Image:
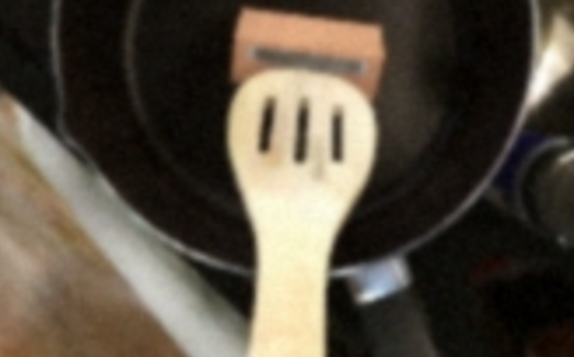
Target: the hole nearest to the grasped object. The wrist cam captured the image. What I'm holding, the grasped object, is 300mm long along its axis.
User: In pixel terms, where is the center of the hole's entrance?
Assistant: [307, 61]
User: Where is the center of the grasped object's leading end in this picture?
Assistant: [306, 75]
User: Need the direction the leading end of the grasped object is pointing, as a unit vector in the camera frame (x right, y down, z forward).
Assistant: [0.08, -0.58, 0.81]
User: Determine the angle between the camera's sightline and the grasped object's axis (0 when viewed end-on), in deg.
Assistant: 29
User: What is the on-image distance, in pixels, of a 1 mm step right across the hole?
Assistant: 2.3
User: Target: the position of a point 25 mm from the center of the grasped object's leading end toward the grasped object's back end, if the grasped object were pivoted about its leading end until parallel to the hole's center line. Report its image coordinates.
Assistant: [304, 105]
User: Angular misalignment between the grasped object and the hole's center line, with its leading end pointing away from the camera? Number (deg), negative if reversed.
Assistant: 0
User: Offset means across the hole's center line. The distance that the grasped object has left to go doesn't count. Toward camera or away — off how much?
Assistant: 4.7 mm away from the camera.
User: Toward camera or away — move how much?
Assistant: 4.7 mm toward the camera.
